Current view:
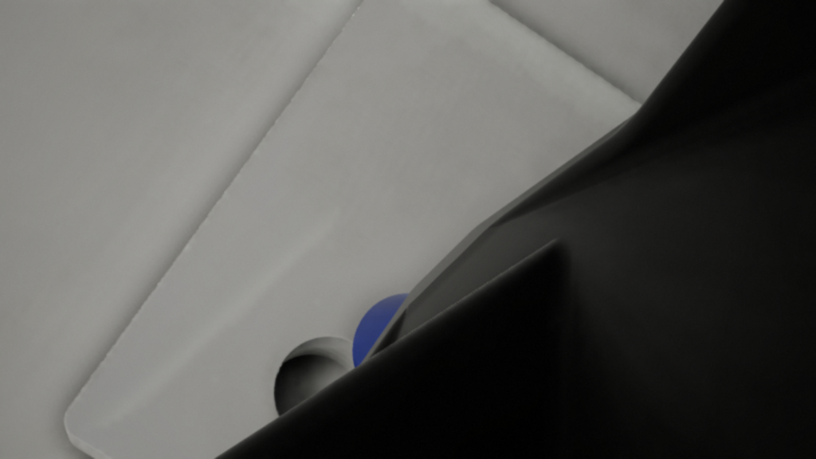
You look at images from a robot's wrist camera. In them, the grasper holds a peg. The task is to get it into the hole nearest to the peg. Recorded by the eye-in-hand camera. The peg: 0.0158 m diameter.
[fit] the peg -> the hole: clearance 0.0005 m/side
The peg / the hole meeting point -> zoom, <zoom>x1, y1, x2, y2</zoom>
<zoom>220, 159, 520, 459</zoom>
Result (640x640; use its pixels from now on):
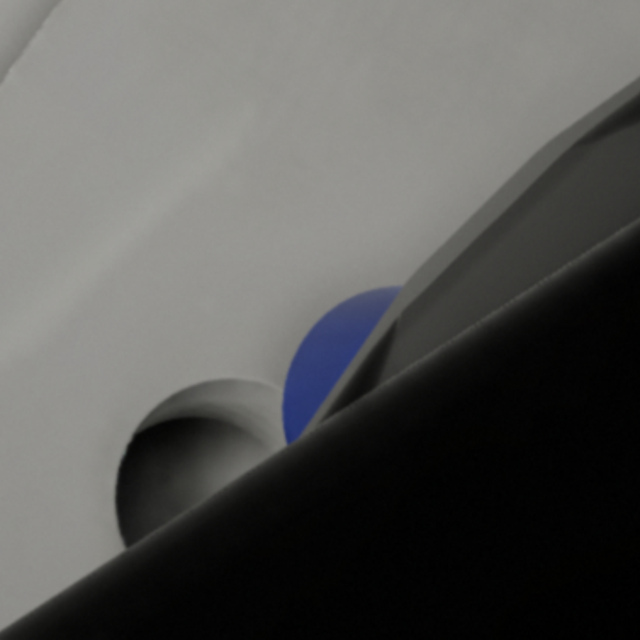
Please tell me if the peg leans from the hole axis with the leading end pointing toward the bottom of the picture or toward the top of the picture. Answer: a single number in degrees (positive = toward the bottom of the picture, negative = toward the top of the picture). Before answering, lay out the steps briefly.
Leading end at (398, 407)
10 mm back along its center line: (446, 413)
If it were straight, that would be at (448, 373)
The difference has a component of 39.2 px toward the bottom of the picture
At about 16.32 px/mm, that's 39.2 / 16.32 = 2.4 mm
Its tail end leans asin(2.4 / 10) = 14° that way, so its leading end points toward the top of the picture
=> -14
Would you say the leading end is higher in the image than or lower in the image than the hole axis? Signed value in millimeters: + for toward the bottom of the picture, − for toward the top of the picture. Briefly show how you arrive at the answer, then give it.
Leading end at (398, 407), hole at (236, 497)
Gap along the axis ≈ 15.7 mm
Pushed straight in, it lands at (332, 451)
Its miss has a component of 51.1 px toward the top of the picture
Scale that way ≈ 13.87 px/mm
Offset = 51.1 / 13.87 = 3.7 mm
=> -3.7
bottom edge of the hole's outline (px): (232, 621)
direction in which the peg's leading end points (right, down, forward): [-0.29, 0.10, 0.95]
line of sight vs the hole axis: 16°
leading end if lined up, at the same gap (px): (293, 457)
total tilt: 14°
